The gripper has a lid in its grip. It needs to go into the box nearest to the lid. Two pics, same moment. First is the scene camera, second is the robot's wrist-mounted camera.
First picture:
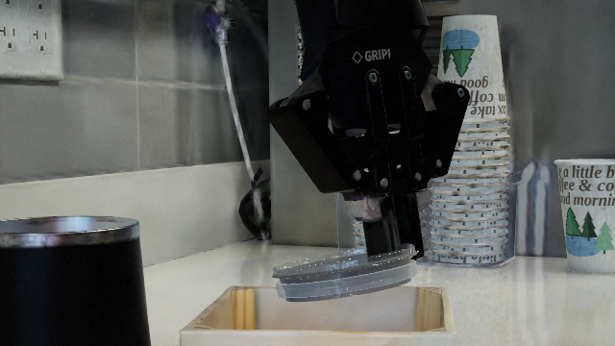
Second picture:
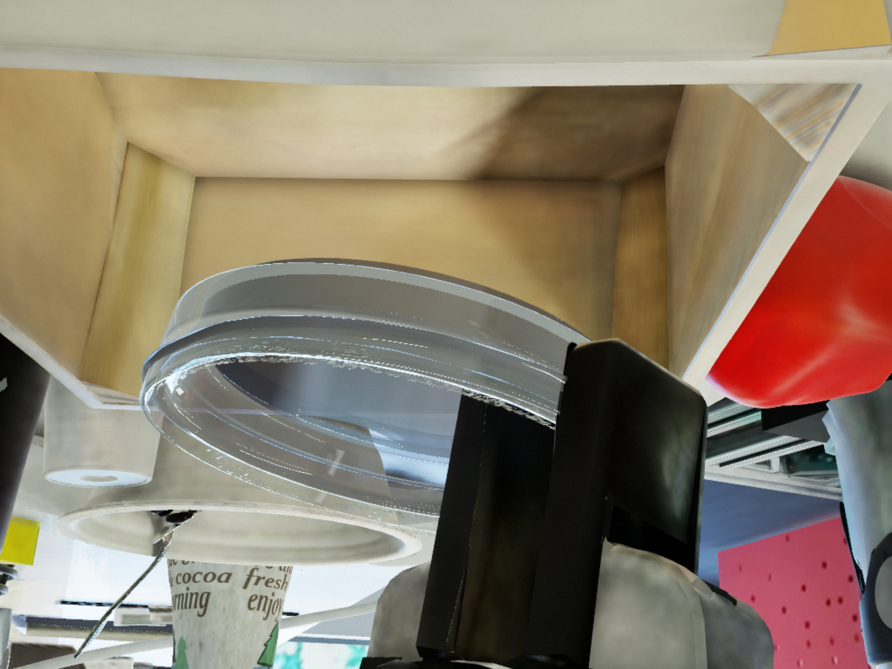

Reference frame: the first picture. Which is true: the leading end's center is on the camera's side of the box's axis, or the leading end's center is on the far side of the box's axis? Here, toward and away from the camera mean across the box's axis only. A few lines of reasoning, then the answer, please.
The first picture: leading end at [348, 289], box at [327, 308]
The second picture: leading end at [411, 363], box at [344, 298]
Let g be the gap along the axis, d the offset away from the first picture's camera, and s the offset to the right in the first picture
s ≈ 11.2 mm
In the first picture it looks 9.7 mm out along the axis: 0.98 g + 0.19 d = 9.7
In the second picture it looks 9.7 mm out along the axis: 0.92 g - 0.38 d - 0.09 s = 9.7
Solving: g = 10.5 mm, d = -2.9 mm
Answer: Camera's side
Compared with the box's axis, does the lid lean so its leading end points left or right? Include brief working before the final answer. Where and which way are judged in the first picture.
Leading end at [348, 289]
10 mm back along its center line: [345, 271]
If it were straight, that would be at [348, 271]
The difference has a component of 2.9 px left
At about 1.86 px/mm, that's 2.9 / 1.86 = 1.6 mm
Its tail end leans asin(1.6 / 10) = 9° that way, so its leading end points right
Answer: Right
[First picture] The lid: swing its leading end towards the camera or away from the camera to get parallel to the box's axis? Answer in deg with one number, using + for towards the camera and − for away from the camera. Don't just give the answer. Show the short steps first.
If it were straight, the lid would be seen about 80° from end-on
It's seen about 84° from end-on
Its tail end leans 84 - 80 = 4° away from the camera, so its leading end points towards the camera
Answer: -4
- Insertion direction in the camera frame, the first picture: [0.01, 1.00, 0.06]
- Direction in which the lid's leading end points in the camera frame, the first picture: [0.16, 0.99, -0.02]
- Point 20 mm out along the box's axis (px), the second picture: [335, 415]
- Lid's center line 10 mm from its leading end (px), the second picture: [398, 421]
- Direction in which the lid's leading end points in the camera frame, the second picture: [0.19, -0.90, 0.40]
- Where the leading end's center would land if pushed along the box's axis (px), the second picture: [414, 304]
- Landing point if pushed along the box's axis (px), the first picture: [348, 309]
